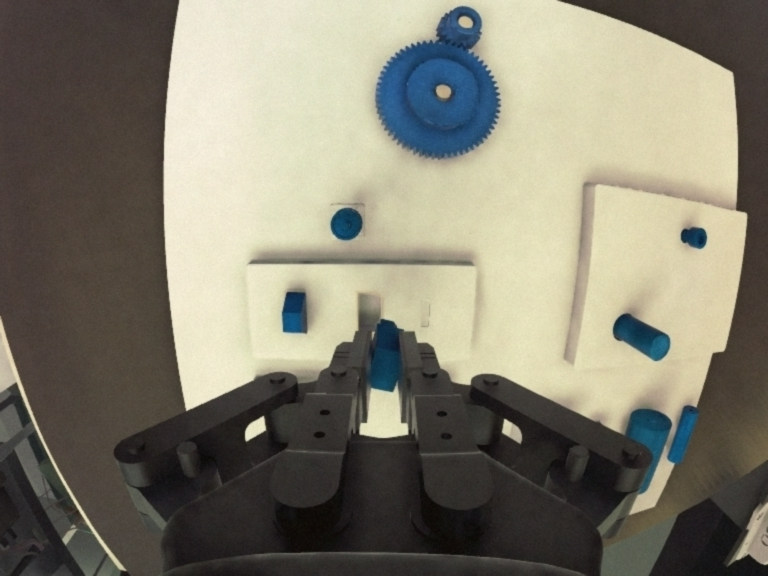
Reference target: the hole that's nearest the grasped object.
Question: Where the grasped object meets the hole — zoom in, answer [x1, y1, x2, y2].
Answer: [340, 280, 460, 400]
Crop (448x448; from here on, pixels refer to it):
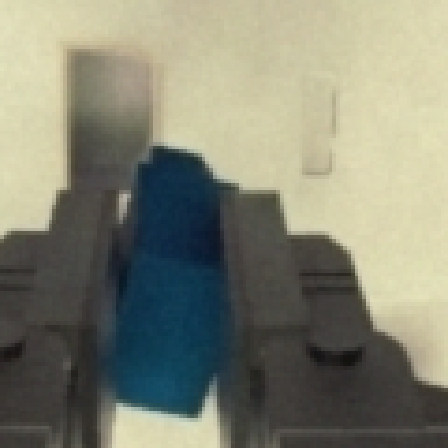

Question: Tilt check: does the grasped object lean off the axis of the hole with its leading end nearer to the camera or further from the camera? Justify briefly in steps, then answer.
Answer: If it were straight, the grasped object would be seen about 20° from end-on
It's seen about 34° from end-on
Its tail end leans 34 - 20 = 14° further from the camera, so its leading end points nearer to the camera
=> nearer

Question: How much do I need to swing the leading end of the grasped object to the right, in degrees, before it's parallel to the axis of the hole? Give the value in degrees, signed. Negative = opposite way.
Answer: -5

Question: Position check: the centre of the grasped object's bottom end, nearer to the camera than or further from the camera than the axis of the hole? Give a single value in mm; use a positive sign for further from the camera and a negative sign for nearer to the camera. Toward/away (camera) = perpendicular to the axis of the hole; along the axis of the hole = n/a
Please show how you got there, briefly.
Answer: Leading end at [167, 206], hole at [110, 121]
Gap along the axis ≈ 20.1 mm
Pushed straight in, it lands at [158, 155]
Its miss has a component of 40.5 px further from the camera
Scale that way ≈ 7.11 px/mm
Offset = 40.5 / 7.11 = 5.7 mm
=> 5.7

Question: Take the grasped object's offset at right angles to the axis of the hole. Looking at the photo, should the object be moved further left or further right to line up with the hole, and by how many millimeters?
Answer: Further left, 5.7 mm

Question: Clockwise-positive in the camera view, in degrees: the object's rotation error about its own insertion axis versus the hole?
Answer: 13°

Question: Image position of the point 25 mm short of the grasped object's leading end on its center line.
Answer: [167, 335]

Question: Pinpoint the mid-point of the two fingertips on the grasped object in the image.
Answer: [166, 297]

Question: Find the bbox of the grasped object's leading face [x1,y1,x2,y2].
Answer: [122, 143, 210, 261]

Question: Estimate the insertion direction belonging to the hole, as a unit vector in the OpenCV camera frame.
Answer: [-0.06, -0.23, 0.97]

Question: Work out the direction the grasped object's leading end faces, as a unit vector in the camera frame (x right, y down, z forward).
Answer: [0.01, -0.45, 0.89]

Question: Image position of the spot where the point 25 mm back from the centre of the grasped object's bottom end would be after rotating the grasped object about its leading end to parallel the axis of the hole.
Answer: [182, 288]

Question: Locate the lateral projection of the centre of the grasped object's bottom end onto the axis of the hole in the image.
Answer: [114, 169]
